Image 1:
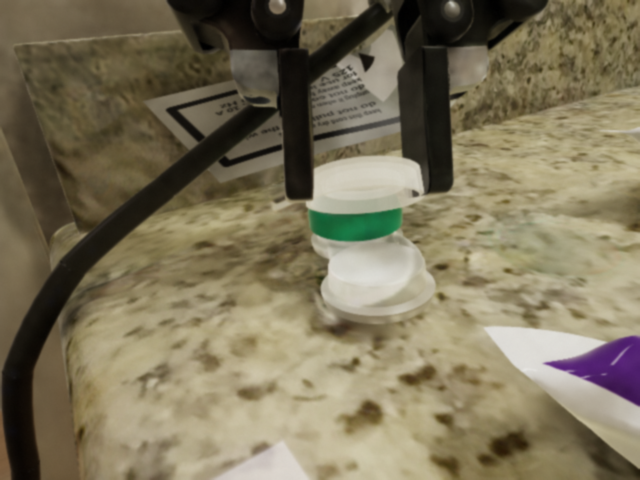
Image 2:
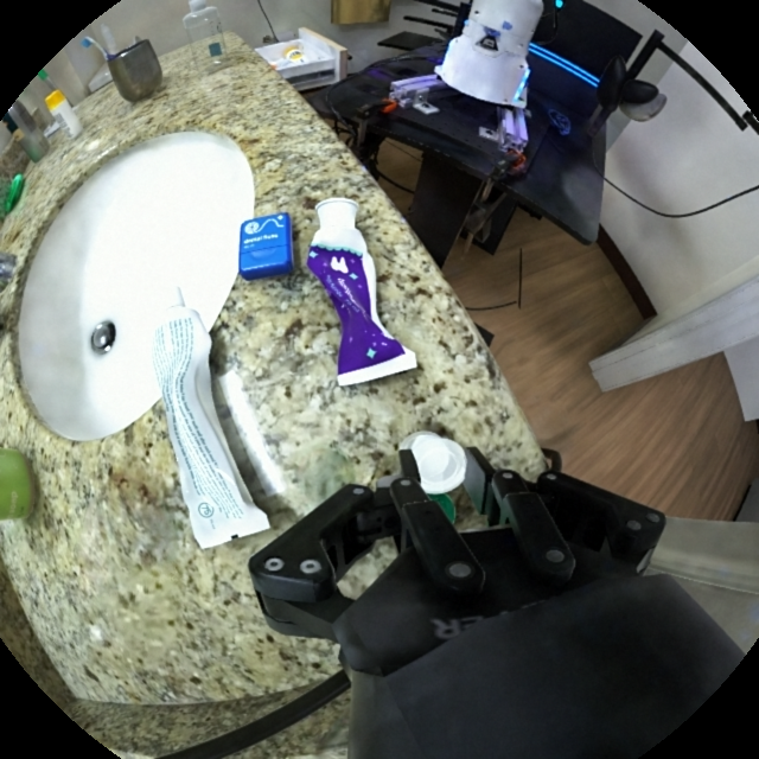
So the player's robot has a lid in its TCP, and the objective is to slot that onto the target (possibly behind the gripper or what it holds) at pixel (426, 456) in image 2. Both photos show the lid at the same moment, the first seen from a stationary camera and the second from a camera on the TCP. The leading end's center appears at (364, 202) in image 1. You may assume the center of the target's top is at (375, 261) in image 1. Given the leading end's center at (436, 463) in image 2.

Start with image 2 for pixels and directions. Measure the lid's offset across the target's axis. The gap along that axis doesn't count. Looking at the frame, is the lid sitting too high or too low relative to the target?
Too low
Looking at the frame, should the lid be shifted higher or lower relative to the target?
Higher
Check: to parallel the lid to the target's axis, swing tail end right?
yes
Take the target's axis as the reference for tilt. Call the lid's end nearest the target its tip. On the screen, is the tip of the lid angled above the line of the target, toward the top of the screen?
Yes
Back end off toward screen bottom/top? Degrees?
Toward screen bottom, 33.8°
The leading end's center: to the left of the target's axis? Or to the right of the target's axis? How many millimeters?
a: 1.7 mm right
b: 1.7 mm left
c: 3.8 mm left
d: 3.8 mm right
a
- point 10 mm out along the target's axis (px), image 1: (374, 228)
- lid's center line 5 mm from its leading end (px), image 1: (363, 184)
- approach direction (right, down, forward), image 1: [0.09, 0.90, 0.42]
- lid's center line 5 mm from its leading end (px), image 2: (438, 468)
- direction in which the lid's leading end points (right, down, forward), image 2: [0.00, -0.35, 0.94]
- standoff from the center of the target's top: 16.5 mm
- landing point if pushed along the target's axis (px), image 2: (429, 462)
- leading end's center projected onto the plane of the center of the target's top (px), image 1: (367, 255)
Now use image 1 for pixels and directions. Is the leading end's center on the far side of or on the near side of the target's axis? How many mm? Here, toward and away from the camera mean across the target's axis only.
far side, 3.4 mm
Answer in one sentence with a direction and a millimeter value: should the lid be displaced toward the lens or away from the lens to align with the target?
It should be displaced 3.4 mm toward the lens.
